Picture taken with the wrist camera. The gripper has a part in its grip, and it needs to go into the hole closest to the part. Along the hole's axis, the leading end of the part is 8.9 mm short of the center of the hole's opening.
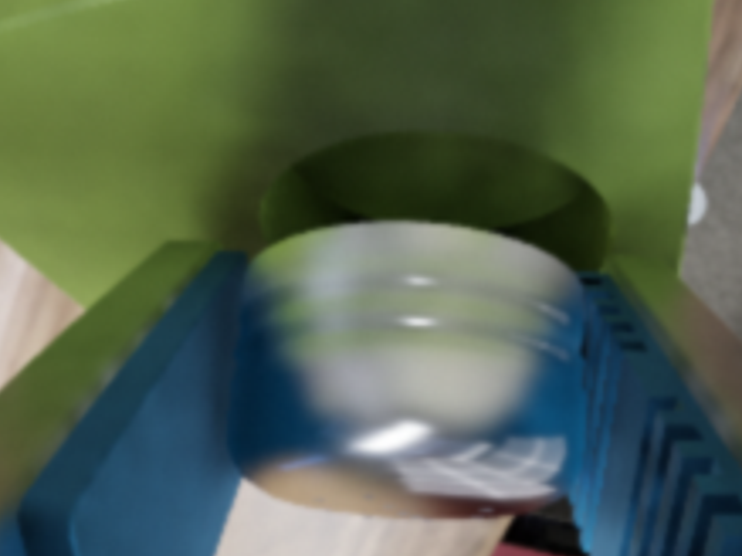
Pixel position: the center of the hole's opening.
x=436, y=240
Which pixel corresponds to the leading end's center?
x=413, y=298
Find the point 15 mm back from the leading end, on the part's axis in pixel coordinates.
x=405, y=448
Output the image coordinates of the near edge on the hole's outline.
x=445, y=131
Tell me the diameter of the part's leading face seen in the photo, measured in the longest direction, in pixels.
341
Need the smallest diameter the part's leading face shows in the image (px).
128
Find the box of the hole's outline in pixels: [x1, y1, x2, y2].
[260, 130, 615, 316]
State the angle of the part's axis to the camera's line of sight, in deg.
69
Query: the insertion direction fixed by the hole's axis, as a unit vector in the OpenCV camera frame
[0.07, -0.93, 0.35]
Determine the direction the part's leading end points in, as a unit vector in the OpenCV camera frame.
[0.05, -0.96, 0.27]
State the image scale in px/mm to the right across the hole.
9.3
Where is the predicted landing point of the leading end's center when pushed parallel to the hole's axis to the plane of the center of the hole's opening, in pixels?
x=419, y=222
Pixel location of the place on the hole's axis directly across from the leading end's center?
x=432, y=314
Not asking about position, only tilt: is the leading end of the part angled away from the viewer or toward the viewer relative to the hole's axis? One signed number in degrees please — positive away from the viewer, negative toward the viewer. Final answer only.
-5
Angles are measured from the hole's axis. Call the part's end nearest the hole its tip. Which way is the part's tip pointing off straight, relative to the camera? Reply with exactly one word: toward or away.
toward
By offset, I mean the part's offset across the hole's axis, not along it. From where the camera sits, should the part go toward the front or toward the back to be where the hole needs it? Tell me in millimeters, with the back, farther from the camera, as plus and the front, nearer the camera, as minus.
+3.4 mm
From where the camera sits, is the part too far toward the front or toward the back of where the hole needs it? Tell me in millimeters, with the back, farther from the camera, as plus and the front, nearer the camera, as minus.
-3.4 mm
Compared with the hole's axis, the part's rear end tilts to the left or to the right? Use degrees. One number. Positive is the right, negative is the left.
+1
